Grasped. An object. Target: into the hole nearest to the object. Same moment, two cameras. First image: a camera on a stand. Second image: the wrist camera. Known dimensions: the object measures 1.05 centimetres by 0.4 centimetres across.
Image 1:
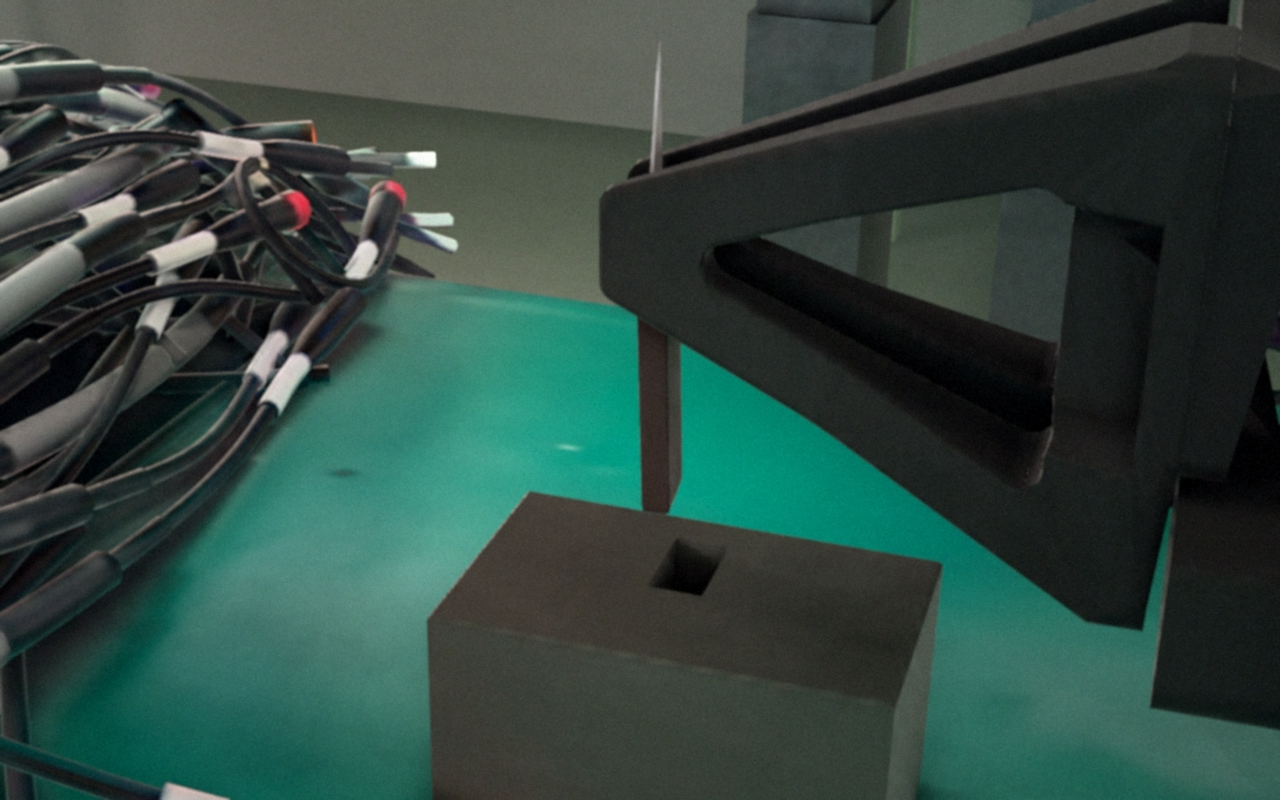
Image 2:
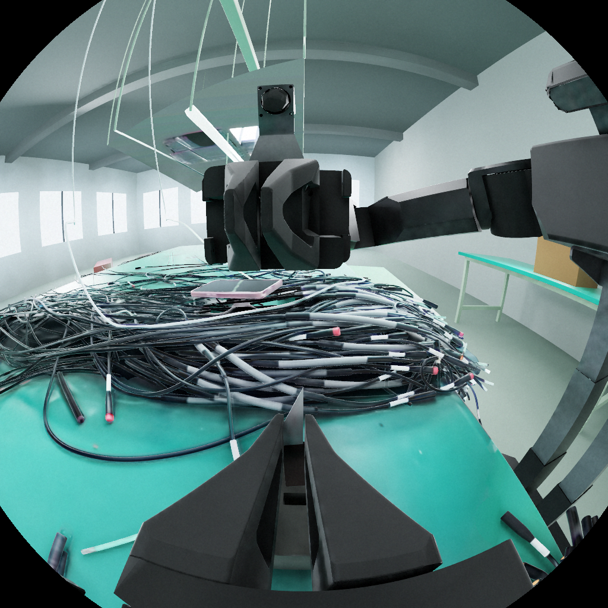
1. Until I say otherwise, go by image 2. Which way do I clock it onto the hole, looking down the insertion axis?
Clockwise

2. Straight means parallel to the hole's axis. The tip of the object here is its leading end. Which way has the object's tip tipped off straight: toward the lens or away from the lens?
Toward the lens, by 3°.

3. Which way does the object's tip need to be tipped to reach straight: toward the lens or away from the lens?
Away from the lens, by 3°.

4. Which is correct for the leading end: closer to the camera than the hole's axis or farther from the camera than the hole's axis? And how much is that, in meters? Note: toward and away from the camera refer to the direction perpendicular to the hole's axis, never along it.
farther, 0.0041 m

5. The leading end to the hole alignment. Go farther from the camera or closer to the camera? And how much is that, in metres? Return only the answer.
closer, 0.0041 m

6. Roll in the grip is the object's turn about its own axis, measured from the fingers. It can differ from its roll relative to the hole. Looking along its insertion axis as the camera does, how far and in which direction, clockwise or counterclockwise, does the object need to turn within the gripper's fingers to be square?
It needs to turn 6° clockwise in the fingers.

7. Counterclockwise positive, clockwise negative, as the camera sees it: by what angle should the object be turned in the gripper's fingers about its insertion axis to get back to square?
-6°

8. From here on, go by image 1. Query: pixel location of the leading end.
[662, 500]

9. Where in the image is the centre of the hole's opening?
[689, 566]

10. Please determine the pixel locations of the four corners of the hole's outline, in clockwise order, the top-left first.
[676, 537], [729, 546], [702, 596], [646, 586]

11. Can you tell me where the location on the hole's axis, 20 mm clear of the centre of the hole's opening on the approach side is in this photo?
[694, 439]

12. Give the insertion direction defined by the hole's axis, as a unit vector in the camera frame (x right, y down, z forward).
[-0.02, 0.90, 0.43]

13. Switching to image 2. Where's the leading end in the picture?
[295, 484]

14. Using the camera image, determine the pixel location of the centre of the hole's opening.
[296, 499]

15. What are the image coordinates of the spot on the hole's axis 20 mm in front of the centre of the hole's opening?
[296, 481]

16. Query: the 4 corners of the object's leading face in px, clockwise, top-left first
[285, 481], [305, 480], [306, 486], [285, 487]

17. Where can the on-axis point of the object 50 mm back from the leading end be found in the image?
[293, 416]

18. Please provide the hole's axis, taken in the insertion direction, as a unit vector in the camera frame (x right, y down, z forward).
[-0.01, 0.95, 0.32]

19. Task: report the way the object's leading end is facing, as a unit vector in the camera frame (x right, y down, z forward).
[0.00, 0.96, 0.28]

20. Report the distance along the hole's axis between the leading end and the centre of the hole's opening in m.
0.0100 m

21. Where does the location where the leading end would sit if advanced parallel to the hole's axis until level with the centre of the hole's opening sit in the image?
[295, 492]

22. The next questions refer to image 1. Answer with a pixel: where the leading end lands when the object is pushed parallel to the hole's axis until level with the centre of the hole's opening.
[660, 562]

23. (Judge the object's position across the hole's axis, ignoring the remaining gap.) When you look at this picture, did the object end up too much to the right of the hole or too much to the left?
left

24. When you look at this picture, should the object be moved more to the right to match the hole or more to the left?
right
